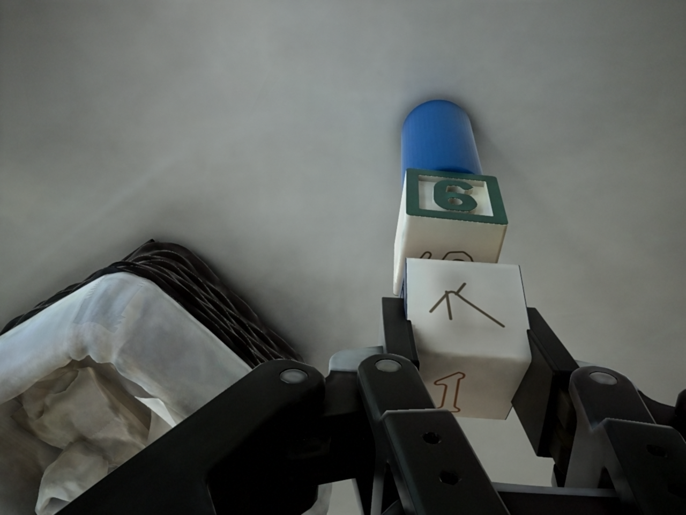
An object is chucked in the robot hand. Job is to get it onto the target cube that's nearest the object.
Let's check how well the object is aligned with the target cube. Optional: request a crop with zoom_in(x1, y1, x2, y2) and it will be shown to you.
zoom_in(280, 180, 570, 470)
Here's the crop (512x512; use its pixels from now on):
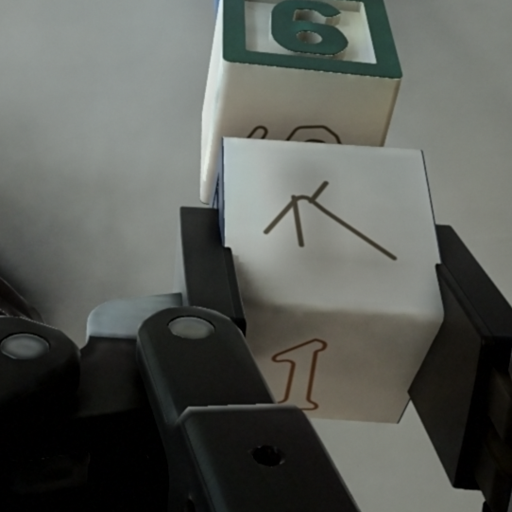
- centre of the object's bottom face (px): (304,202)
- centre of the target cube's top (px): (297,144)
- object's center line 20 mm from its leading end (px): (314,308)
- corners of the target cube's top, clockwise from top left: (221,59), (405,78), (365,222), (199,204)
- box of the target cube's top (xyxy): [199, 59, 405, 222]
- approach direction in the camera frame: [0.08, -0.58, 0.81]
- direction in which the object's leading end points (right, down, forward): [0.04, -0.74, 0.67]
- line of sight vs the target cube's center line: 36°
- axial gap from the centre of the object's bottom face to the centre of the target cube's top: 13.6 mm
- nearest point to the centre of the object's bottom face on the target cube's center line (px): (302,195)
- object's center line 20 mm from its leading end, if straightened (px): (313,289)
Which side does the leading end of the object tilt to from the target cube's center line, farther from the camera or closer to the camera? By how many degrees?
12° closer
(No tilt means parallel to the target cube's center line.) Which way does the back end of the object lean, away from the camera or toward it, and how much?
Away from the camera, 12 degrees.
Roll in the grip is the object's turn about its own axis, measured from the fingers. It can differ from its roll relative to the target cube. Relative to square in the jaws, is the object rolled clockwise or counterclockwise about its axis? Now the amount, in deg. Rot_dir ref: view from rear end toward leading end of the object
0°
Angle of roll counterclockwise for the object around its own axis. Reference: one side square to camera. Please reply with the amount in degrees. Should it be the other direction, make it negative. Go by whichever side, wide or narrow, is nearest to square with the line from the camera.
-14
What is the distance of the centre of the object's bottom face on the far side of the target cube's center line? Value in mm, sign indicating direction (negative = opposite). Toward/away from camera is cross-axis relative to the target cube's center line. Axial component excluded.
1.6
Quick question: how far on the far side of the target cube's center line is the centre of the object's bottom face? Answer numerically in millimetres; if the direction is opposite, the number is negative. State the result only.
1.6
